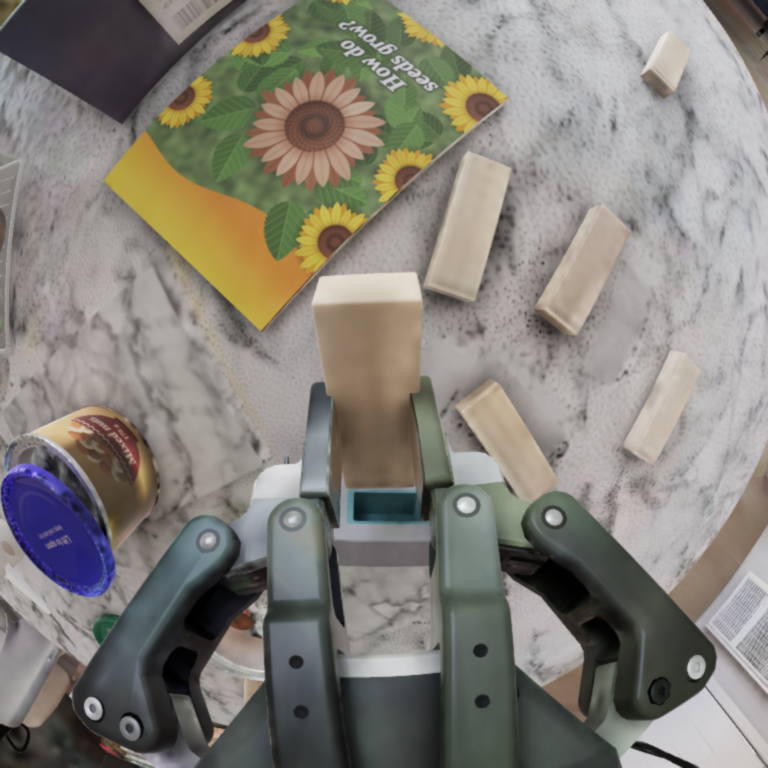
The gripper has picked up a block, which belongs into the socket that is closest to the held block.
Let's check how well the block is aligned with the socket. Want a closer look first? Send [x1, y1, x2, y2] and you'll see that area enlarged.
[240, 180, 670, 610]
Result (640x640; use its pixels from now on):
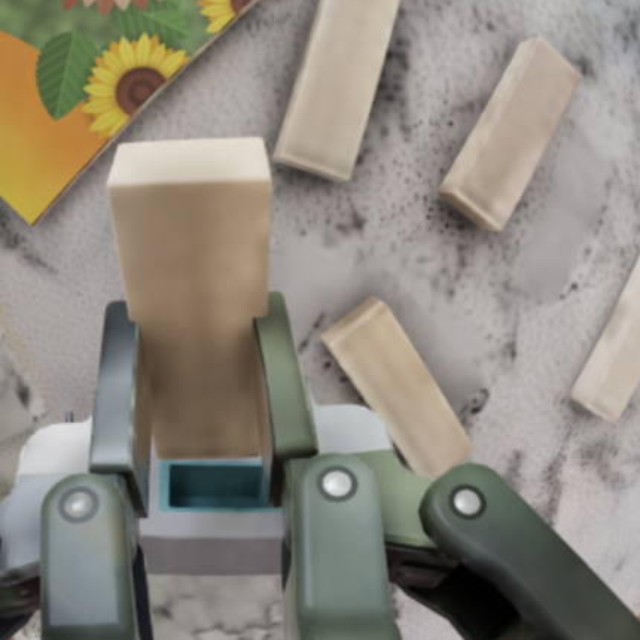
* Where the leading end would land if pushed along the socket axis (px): (203, 486)
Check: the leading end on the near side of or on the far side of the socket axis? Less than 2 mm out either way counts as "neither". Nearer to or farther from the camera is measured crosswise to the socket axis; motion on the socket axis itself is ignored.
neither
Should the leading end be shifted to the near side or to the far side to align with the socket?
Far side
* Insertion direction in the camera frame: [-0.07, 0.89, 0.45]
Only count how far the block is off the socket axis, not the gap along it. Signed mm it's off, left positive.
3.9 mm
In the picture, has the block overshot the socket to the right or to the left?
It has overshot to the left.
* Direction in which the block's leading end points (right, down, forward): [0.03, 0.74, 0.67]
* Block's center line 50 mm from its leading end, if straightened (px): (224, 247)
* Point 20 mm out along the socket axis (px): (224, 430)
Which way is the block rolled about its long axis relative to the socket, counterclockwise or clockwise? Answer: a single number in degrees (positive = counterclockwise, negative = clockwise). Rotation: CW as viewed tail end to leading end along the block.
-2
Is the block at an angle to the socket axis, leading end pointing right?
Yes
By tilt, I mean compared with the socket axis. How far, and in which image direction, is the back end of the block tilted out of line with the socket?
5° to the left
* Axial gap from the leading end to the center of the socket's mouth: 18.4 mm
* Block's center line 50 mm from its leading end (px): (197, 280)
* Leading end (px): (208, 435)
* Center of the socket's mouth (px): (218, 486)
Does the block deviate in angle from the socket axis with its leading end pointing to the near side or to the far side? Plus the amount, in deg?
Far side, 16 degrees
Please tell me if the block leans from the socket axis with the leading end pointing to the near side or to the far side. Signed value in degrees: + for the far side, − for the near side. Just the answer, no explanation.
16
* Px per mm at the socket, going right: 3.7
